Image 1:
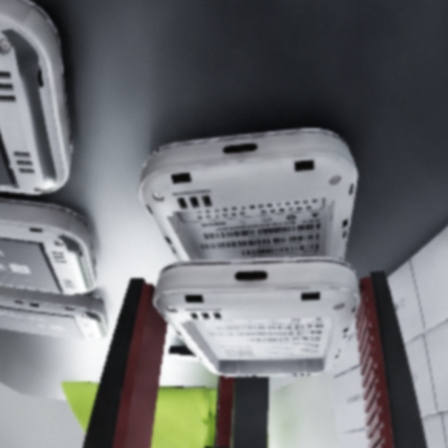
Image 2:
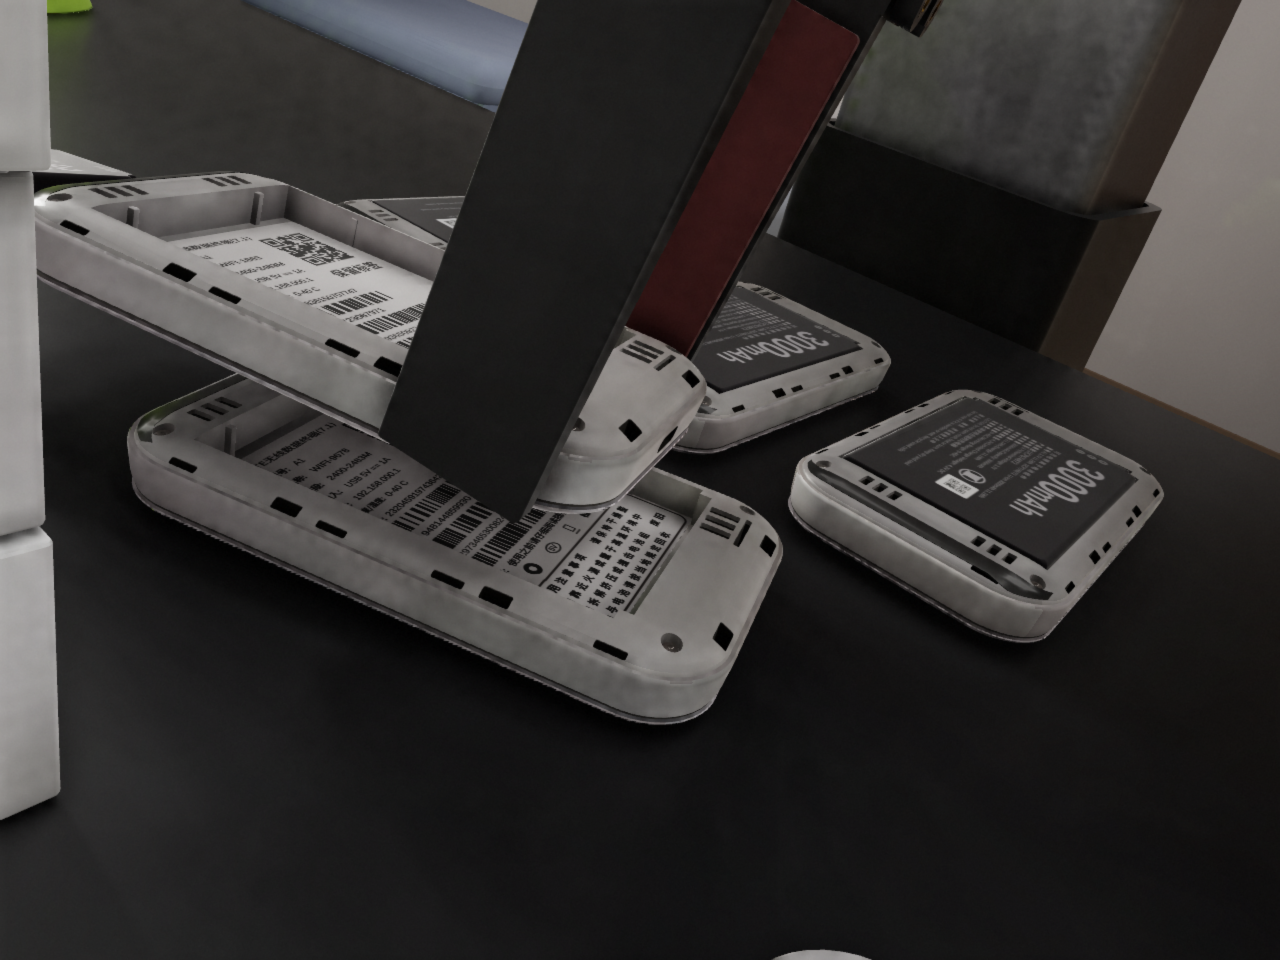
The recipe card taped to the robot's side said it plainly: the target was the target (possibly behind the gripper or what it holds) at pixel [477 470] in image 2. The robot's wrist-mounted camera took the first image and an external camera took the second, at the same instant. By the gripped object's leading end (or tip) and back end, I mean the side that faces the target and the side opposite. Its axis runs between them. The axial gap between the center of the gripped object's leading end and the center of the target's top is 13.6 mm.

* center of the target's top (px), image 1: (260, 261)
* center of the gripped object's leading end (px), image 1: (265, 316)
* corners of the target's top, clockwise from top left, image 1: (136, 186), (353, 164), (331, 301), (210, 311)
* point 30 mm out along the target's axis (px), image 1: (265, 342)
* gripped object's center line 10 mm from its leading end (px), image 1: (264, 340)
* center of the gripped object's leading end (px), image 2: (376, 354)
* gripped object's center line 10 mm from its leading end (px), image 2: (387, 301)
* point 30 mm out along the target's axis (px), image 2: (508, 314)
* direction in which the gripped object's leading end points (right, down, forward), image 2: [-0.30, 0.86, 0.42]
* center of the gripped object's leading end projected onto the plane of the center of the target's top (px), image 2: (367, 422)
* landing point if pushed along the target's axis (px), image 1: (263, 285)
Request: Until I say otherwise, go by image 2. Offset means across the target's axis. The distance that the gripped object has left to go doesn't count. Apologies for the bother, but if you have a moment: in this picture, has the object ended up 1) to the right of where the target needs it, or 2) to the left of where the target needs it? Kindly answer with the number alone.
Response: 2
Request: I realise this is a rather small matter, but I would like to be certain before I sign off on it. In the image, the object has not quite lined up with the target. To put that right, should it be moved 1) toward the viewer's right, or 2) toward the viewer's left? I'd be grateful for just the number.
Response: 1
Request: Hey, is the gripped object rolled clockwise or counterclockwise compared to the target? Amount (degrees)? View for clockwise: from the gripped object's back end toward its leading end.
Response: clockwise, 1°
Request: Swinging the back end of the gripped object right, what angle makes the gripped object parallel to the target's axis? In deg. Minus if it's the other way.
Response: -4
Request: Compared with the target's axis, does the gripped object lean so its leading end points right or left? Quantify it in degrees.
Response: left, 4°
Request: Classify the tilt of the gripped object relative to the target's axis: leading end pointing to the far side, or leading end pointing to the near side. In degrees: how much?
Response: near side, 2°
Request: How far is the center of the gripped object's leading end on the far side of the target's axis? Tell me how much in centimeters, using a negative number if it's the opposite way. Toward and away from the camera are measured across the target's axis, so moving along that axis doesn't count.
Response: 1.1
